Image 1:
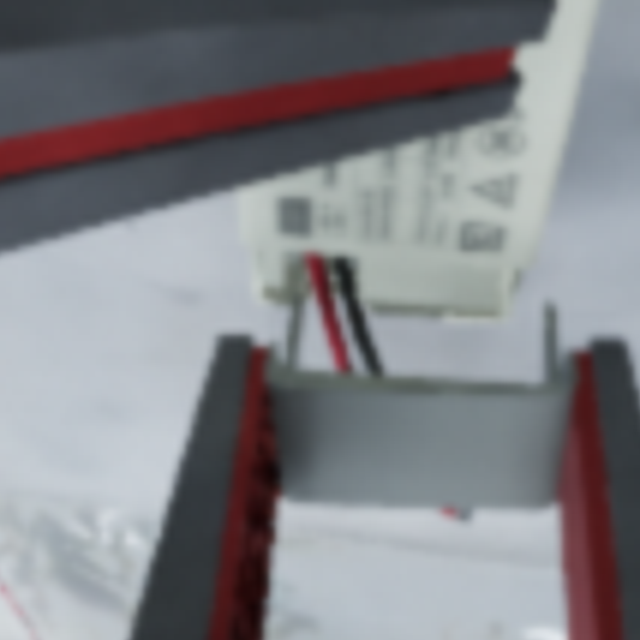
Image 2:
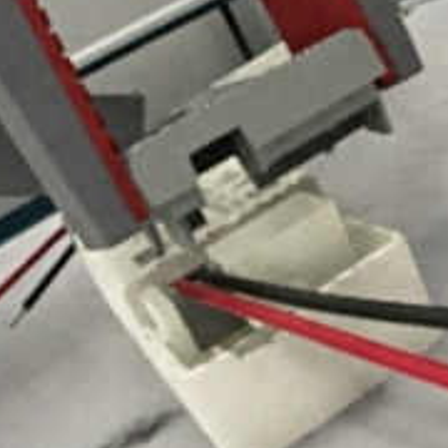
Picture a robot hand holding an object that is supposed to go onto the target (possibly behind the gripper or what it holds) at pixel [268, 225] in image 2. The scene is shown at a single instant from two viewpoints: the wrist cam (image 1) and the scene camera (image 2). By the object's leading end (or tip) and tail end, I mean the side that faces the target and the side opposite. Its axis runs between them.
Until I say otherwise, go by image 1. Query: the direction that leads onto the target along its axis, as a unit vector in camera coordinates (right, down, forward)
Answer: [0.08, -0.81, 0.59]
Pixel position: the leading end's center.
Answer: (422, 354)
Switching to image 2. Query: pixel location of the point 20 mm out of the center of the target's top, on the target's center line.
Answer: (215, 117)
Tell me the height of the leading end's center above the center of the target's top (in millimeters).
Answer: 6
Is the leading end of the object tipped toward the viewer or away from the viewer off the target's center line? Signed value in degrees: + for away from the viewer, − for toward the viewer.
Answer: -10
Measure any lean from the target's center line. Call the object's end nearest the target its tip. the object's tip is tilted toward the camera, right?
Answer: yes
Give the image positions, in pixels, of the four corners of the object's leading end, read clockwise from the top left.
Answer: (158, 259), (331, 152), (396, 134), (196, 261)
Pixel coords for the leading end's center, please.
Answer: (273, 199)
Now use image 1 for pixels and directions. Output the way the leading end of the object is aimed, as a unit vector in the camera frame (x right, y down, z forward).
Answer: [0.08, -0.69, 0.72]
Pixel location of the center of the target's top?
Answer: (430, 280)
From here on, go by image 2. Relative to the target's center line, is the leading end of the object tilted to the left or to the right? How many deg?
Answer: 3° right
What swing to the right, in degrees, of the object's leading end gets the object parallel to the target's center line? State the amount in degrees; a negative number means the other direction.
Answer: -3
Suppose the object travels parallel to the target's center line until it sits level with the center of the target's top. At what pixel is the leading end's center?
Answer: (290, 234)
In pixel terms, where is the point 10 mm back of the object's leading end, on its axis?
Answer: (241, 141)
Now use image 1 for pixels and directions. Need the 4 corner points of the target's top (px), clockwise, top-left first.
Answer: (359, 246), (509, 258), (496, 313), (356, 302)
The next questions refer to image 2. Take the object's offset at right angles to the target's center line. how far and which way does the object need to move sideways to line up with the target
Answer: 3 mm left
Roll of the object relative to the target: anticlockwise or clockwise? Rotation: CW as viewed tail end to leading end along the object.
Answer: Anticlockwise
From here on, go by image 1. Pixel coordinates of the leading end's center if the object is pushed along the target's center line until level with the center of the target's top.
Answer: (424, 318)
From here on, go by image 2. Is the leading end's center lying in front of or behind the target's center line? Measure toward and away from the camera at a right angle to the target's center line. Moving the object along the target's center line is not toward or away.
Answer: In front
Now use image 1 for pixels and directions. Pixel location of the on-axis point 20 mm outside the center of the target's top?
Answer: (425, 405)
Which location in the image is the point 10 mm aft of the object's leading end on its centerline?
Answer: (421, 407)
